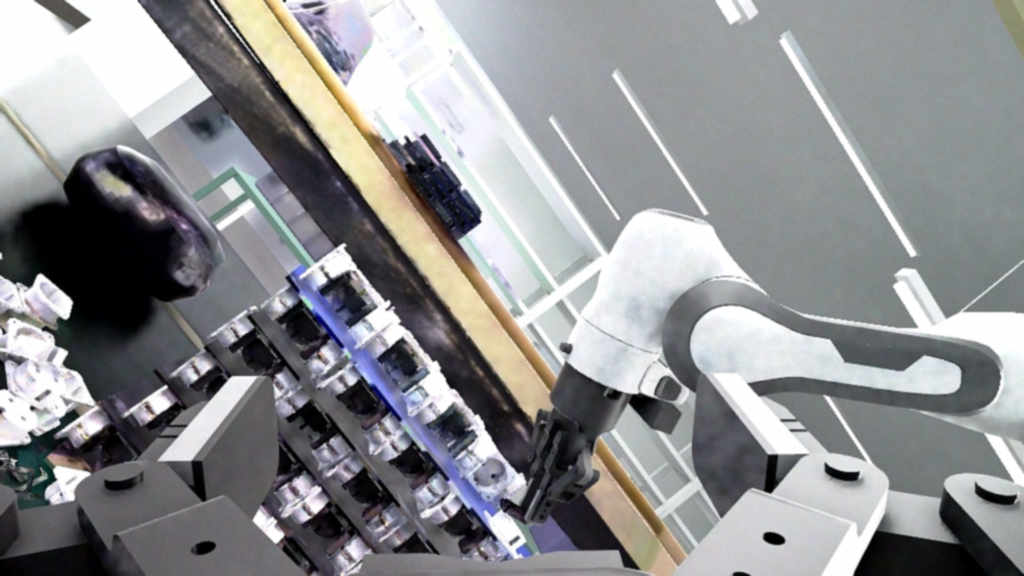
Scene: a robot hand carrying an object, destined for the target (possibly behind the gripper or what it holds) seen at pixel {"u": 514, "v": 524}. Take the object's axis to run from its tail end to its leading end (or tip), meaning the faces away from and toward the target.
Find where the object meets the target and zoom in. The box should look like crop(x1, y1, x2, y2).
crop(440, 460, 540, 560)
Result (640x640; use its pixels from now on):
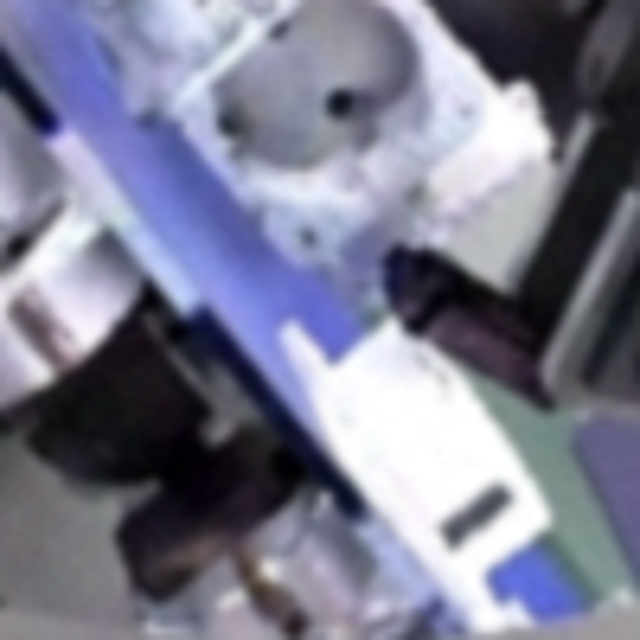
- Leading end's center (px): (464, 341)
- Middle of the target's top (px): (475, 415)
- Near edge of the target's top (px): (466, 424)
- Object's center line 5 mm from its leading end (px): (483, 318)
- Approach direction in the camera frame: [-0.80, 0.60, -0.09]
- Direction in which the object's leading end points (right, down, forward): [-0.60, 0.79, 0.09]
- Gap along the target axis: 6 mm
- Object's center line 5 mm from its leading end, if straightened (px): (489, 322)
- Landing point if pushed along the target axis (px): (434, 365)

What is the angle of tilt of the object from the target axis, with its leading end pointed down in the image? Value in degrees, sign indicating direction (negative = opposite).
+13

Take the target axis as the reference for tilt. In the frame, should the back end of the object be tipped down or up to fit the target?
down

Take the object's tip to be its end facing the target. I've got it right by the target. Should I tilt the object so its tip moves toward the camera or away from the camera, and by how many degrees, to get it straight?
Tip toward the camera, 14°

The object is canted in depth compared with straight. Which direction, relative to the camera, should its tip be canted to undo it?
Toward the camera
